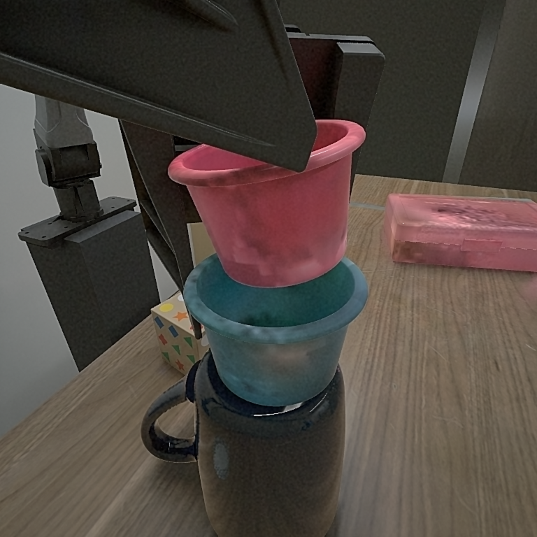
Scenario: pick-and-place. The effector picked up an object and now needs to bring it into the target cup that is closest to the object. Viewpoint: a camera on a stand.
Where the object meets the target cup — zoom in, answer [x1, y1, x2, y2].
[100, 100, 360, 360]
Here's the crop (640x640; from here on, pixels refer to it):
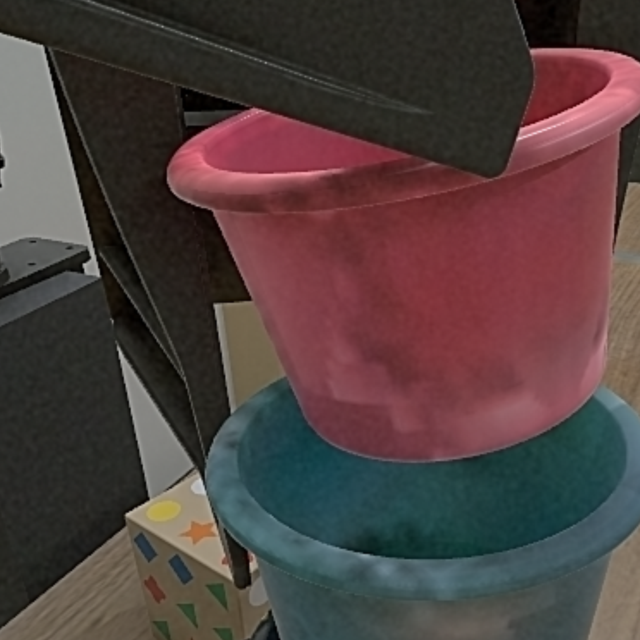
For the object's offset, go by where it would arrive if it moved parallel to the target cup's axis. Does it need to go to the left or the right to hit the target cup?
left
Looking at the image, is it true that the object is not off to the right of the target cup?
No
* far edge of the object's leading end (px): x=449, y=312
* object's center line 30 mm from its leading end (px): x=421, y=211
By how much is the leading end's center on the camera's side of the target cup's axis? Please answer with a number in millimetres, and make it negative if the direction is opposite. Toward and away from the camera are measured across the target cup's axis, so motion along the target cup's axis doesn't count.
-8.3
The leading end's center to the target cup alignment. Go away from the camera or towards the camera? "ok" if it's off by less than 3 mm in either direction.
towards
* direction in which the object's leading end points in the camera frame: [0.18, 0.84, 0.51]
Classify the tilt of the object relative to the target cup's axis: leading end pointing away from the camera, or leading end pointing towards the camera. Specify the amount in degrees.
away, 1 degree
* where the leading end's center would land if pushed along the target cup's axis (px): x=451, y=412
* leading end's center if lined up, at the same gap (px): x=430, y=399
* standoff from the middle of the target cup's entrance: 7.2 mm
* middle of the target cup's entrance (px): x=430, y=436
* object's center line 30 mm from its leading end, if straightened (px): x=453, y=207
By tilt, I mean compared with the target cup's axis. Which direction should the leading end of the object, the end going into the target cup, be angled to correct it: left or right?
left
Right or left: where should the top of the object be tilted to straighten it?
right
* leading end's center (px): x=451, y=376
